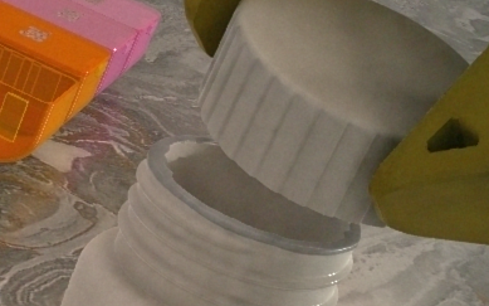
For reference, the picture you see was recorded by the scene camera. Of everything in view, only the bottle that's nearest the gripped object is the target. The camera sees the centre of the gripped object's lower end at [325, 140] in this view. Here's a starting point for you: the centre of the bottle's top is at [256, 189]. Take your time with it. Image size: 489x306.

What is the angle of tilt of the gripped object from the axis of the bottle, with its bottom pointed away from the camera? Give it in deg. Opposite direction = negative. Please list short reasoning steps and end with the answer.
Bottom at [325, 140]
10 mm back along its center line: [352, 86]
If it were straight, that would be at [351, 81]
The difference has a component of 3.5 px toward the camera
At about 1.82 px/mm, that's 3.5 / 1.82 = 1.9 mm
Its top leans asin(1.9 / 10) = 11° that way, so its bottom points away from the camera
Answer: 11
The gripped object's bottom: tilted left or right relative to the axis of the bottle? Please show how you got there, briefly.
Bottom at [325, 140]
10 mm back along its center line: [352, 86]
If it were straight, that would be at [351, 81]
The difference has a component of 2.4 px right
At about 6.74 px/mm, that's 2.4 / 6.74 = 0.4 mm
Its top leans asin(0.4 / 10) = 2° that way, so its bottom points left
Answer: Left
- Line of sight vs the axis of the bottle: 70°
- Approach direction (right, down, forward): [-0.32, 0.84, 0.43]
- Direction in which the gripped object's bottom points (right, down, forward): [-0.30, 0.74, 0.60]
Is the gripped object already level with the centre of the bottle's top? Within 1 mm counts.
No
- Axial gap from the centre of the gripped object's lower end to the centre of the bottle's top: 11.1 mm
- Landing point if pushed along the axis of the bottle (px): [297, 202]
